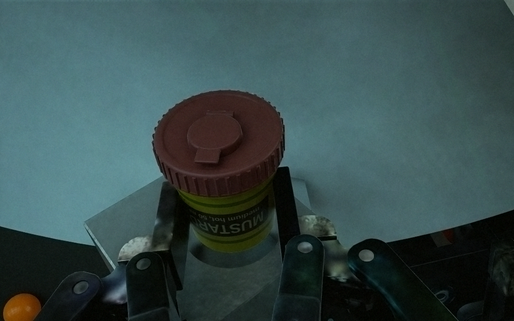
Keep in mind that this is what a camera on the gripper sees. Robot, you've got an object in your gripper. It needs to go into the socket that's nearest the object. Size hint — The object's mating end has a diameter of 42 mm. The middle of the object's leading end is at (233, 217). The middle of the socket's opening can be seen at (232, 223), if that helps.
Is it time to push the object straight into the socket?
Yes. It's lined up and straight, so push it straight in.
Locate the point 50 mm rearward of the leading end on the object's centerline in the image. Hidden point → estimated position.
(219, 137)
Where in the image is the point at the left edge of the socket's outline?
(181, 231)
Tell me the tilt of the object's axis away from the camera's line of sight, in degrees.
37 degrees
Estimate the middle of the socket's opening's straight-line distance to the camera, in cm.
20.7 cm
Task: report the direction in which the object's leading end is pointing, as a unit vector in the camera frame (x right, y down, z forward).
[0.07, 0.69, 0.72]
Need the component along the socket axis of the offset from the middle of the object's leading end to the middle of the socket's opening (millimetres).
3 mm
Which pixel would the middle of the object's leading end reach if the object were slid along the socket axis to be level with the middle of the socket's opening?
(234, 221)
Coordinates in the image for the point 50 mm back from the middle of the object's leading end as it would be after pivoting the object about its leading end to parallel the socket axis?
(220, 137)
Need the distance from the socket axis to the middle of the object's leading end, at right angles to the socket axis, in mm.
1 mm
